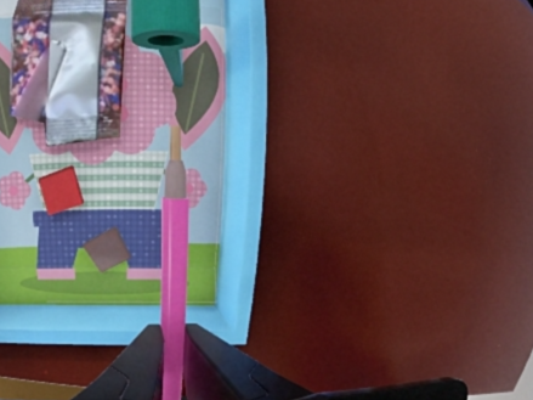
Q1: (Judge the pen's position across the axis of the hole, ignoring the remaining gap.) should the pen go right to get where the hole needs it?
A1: no
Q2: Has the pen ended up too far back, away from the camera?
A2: Yes
